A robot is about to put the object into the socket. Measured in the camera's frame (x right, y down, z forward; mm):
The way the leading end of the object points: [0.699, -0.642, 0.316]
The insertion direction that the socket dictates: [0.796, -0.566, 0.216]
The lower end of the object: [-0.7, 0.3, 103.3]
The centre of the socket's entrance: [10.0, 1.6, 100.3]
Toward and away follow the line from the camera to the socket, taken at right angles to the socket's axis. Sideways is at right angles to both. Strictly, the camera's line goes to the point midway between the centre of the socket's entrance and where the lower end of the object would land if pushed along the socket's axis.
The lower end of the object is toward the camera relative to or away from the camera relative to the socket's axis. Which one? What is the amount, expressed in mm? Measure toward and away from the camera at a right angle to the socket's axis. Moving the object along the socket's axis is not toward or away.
away, 4.3 mm

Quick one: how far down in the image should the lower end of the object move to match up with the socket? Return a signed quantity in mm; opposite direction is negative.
7.4

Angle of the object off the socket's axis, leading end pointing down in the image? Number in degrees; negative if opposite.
-7.0

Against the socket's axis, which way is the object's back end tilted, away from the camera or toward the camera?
toward
